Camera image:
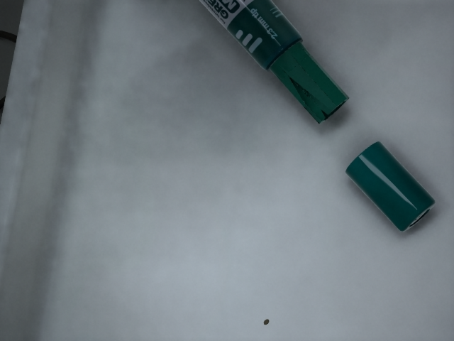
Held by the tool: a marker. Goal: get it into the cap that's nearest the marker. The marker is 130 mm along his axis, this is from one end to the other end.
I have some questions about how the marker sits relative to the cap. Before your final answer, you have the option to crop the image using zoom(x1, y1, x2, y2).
zoom(220, 0, 450, 230)
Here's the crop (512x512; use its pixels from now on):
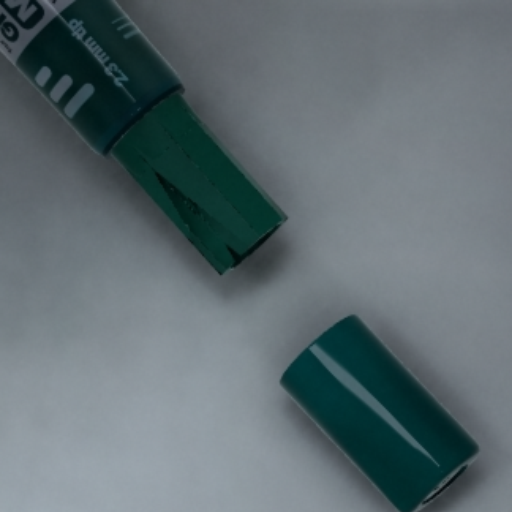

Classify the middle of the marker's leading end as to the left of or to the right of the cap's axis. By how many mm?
right, 4.0 mm

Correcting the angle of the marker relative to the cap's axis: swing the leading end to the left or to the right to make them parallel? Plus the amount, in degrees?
right, 1 degree

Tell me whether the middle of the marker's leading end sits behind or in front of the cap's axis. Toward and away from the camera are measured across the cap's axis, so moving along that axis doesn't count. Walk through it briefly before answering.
Leading end at [254, 246], cap at [318, 349]
Gap along the axis ≈ 20.3 mm
Pushed straight in, it lands at [334, 331]
Its miss has a component of 2.5 px toward the viewer
Scale that way ≈ 1.06 px/mm
Offset = 2.5 / 1.06 = 2.4 mm
Answer: in front

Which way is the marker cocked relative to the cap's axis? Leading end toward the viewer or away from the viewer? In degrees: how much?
away, 9 degrees

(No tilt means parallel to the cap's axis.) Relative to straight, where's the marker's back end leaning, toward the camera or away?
It's leaning toward the camera.
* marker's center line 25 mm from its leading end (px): [158, 139]
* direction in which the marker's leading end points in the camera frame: [0.65, 0.75, -0.10]
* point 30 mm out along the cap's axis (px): [202, 225]
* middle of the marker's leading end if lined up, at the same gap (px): [239, 265]
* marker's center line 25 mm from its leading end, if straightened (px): [159, 144]
